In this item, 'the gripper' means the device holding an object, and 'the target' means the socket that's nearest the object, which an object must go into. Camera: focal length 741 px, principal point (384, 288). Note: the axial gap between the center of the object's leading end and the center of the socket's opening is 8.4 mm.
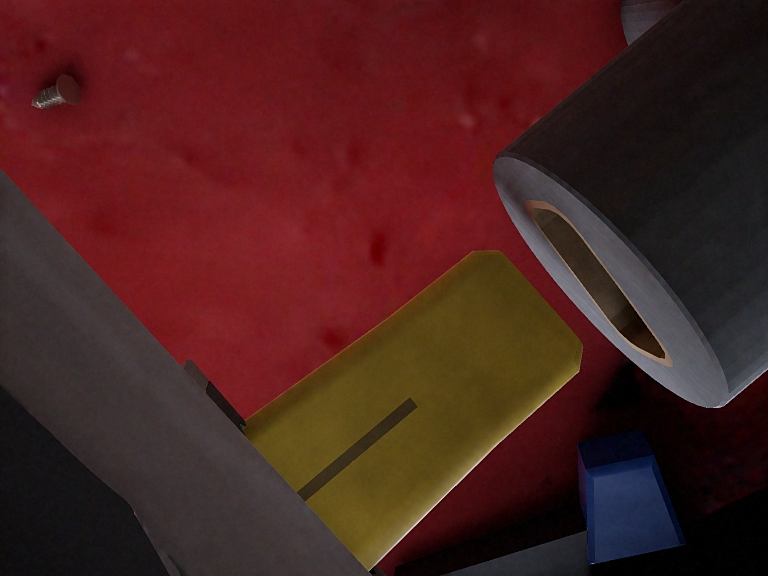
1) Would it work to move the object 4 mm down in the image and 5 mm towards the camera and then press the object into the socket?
No. Turn the object 21.8° clockwise, as seen from its tail end. Then make that move, and slide it straight in.
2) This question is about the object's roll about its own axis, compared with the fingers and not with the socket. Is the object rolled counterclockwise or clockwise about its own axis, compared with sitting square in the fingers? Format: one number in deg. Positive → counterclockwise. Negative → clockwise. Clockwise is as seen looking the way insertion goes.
20.5
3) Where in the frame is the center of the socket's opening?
(596, 282)
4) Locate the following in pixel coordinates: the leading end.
(538, 299)
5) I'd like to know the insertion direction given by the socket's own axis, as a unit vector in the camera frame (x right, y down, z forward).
[0.77, -0.64, 0.01]
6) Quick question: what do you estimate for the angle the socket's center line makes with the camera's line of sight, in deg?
76.8°
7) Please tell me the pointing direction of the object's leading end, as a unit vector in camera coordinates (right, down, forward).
[0.77, -0.64, 0.02]
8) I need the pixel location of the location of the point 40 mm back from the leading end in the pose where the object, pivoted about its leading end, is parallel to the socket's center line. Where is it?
(360, 447)
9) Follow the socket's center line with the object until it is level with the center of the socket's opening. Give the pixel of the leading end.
(575, 268)
